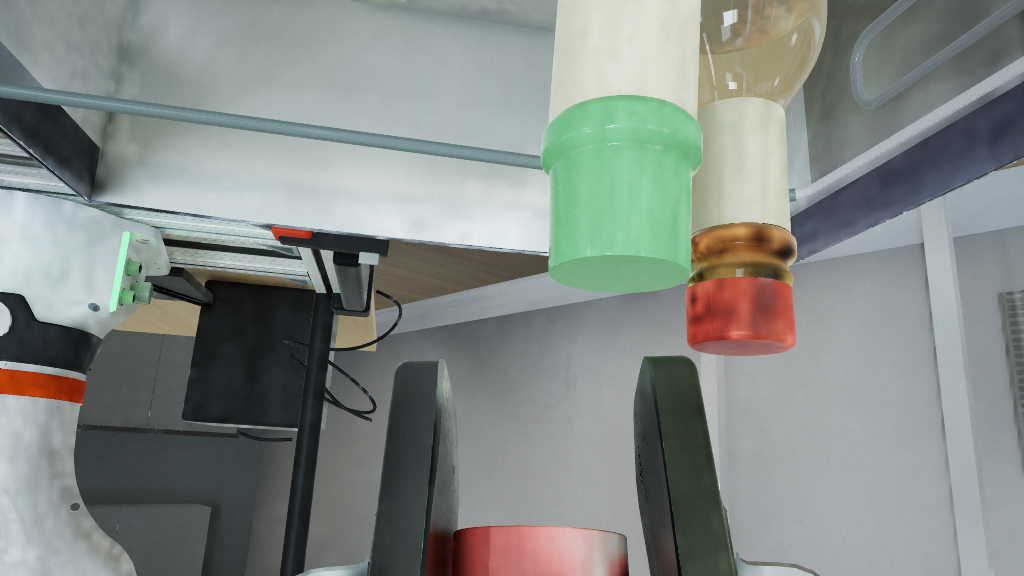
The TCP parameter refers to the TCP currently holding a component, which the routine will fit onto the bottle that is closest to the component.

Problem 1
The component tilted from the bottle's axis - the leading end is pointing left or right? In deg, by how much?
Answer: 2.1° left

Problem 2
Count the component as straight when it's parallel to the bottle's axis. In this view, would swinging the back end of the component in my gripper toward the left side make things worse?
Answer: No
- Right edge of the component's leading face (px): [627, 537]

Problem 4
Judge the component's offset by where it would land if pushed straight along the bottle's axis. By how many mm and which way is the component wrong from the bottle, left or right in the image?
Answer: 10.6 mm left

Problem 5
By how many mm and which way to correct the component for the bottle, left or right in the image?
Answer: 10.6 mm right

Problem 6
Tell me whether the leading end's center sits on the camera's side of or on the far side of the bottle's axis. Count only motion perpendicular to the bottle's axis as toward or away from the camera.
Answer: Far side

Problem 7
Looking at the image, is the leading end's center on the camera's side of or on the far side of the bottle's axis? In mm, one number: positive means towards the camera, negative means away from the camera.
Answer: -2.0
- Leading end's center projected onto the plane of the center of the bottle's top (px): [548, 278]
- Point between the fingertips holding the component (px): [545, 385]
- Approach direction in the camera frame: [0.05, -0.97, 0.25]

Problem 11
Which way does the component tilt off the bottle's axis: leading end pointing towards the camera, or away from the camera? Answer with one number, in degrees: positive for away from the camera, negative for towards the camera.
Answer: +11.1
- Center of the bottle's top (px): [618, 276]
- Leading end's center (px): [539, 535]
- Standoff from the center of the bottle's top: 37.7 mm
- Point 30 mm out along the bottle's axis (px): [616, 482]
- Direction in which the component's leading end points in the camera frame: [0.03, -0.90, 0.43]
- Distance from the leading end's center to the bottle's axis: 10.8 mm
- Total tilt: 11.3°
